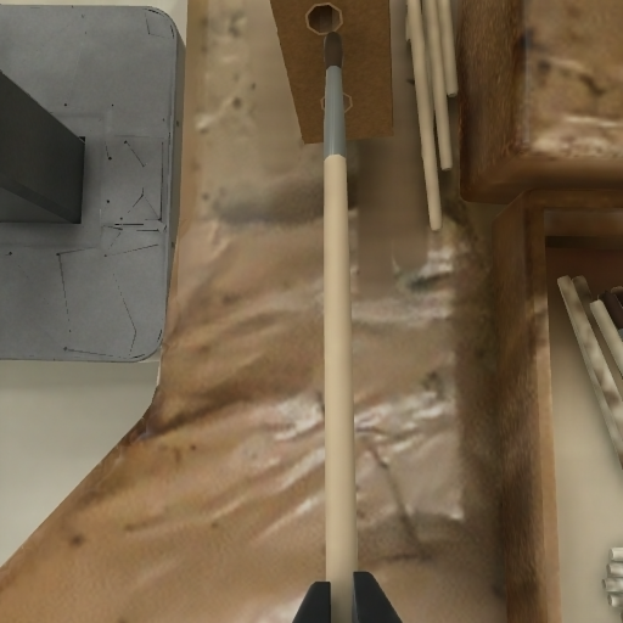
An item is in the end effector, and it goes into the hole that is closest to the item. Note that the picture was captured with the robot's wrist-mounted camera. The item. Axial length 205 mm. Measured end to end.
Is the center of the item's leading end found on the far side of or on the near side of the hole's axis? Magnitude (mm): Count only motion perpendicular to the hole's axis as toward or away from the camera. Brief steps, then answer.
Leading end at x=333, y=31, hole at x=324, y=19
Gap along the axis ≈ 9.6 mm
Pushed straight in, it lands at x=332, y=9
Its miss has a component of 9.6 px to the near side
Scale that way ≈ 2.73 px/mm
Offset = 9.6 / 2.73 = 3.5 mm
Answer: Near side, 3.5 mm
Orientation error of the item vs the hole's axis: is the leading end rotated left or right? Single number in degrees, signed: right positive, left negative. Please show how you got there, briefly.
Leading end at x=333, y=31
50 mm back along its center line: x=335, y=153
If it were straight, that would be at x=334, y=163
The difference has a component of 1.2 px right
At about 3.71 px/mm, that's 1.2 / 3.71 = 0.3 mm
Its back end leans asin(0.3 / 50) = 0° that way
Answer: 0
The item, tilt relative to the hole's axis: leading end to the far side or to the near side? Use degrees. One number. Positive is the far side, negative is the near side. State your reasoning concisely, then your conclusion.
Leading end at x=333, y=31
50 mm back along its center line: x=335, y=153
If it were straight, that would be at x=334, y=163
The difference has a component of 9.0 px to the near side
At about 2.39 px/mm, that's 9.0 / 2.39 = 3.8 mm
Its back end leans asin(3.8 / 50) = 4° that way, so its leading end points to the far side
Answer: 4
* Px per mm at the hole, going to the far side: 2.7
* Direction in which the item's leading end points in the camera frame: [0.00, -0.88, 0.48]
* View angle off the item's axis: 36 deg
